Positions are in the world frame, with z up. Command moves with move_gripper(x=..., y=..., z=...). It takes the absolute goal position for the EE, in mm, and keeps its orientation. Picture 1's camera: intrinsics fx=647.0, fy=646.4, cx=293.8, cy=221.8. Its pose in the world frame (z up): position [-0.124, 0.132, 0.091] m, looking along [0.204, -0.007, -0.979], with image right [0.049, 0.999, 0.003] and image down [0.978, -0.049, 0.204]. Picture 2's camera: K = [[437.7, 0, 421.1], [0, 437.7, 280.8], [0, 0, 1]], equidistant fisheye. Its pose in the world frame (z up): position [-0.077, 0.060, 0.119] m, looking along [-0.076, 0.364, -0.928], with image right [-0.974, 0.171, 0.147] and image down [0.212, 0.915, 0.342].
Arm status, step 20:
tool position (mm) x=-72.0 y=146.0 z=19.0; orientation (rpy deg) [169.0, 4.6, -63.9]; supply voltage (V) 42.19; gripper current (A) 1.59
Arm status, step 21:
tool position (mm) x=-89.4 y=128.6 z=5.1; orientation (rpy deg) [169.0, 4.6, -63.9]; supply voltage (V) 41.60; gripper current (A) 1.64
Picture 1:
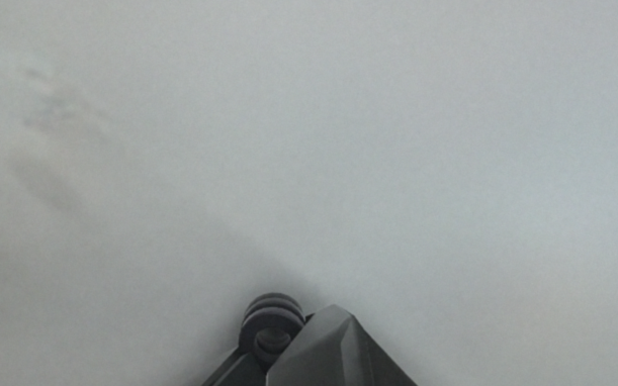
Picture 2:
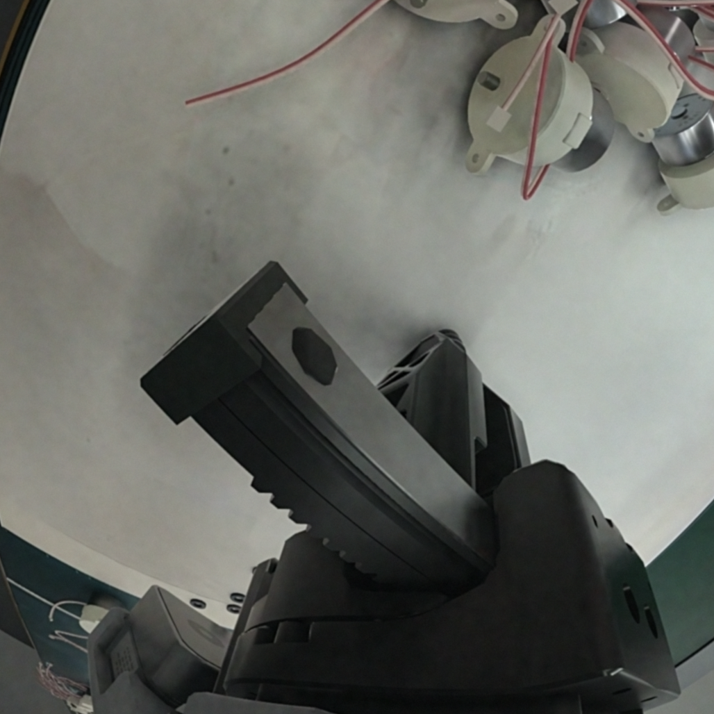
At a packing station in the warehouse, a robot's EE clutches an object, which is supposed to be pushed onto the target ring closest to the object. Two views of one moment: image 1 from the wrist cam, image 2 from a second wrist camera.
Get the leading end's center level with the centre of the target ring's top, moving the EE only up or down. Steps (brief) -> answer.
Now at x=-89.4 y=128.6 z=5.1
Move by x=0.0 y=0.0 z=-1.7
x: -89.4 + 0.0 = -89.4
y: 128.6 + 0.0 = 128.6
z: 5.1 - 1.7 = 3.4
Answer: move_gripper(x=-89.4, y=128.6, z=3.4)
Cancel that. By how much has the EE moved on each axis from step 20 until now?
x=-17.4 y=-17.4 z=-13.9
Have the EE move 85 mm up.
move_gripper(x=-89.4, y=128.6, z=90.1)
